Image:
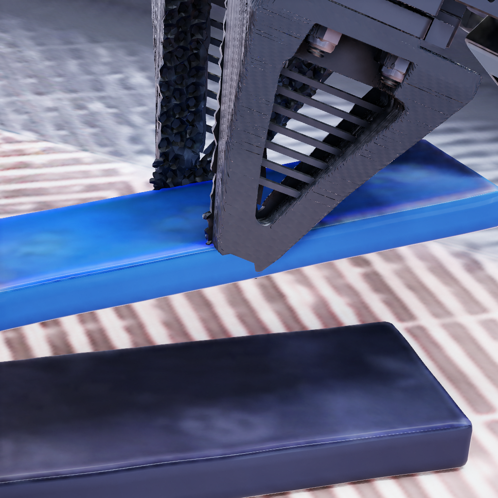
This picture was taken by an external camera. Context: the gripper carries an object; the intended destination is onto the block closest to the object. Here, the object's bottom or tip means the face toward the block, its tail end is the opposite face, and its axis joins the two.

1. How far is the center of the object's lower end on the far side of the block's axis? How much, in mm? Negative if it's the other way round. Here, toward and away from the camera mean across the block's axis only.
1.9
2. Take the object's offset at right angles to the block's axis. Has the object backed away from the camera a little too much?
Yes
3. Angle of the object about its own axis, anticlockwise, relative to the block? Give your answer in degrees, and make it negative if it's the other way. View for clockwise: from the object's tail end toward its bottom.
1
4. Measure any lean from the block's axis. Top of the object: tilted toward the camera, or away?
Away
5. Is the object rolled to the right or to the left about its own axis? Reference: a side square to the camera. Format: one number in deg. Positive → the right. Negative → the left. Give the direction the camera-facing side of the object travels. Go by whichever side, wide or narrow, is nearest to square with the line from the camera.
16
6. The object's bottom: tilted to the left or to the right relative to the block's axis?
right
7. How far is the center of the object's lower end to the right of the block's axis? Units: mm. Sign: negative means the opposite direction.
4.0
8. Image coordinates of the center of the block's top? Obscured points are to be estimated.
[204, 393]
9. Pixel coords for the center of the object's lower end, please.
[227, 247]
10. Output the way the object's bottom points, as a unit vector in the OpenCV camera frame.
[0.09, 0.93, 0.36]
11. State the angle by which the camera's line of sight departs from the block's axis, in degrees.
59
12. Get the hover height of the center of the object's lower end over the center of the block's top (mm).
46.3
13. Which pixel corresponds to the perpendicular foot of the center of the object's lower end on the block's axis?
[212, 249]
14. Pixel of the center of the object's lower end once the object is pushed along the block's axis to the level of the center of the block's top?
[218, 391]
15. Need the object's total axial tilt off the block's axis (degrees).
10
